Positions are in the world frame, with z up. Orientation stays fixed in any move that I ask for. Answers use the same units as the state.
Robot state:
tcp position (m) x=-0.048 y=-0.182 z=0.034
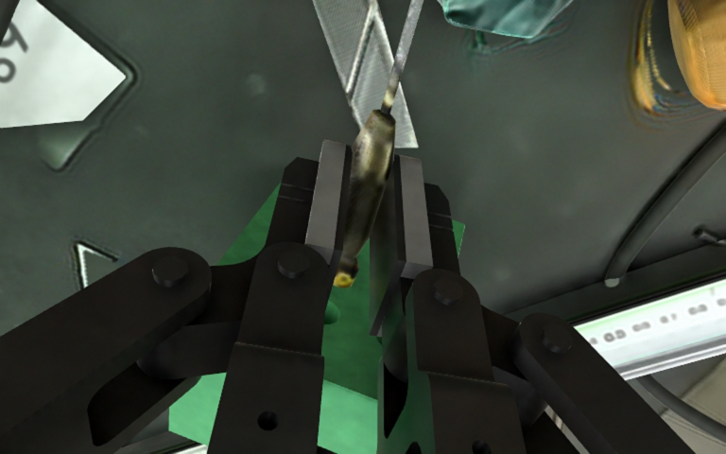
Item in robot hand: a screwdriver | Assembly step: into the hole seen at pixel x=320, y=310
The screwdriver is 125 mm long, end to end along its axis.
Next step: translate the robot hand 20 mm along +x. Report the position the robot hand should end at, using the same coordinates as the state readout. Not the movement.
x=-0.028 y=-0.182 z=0.034
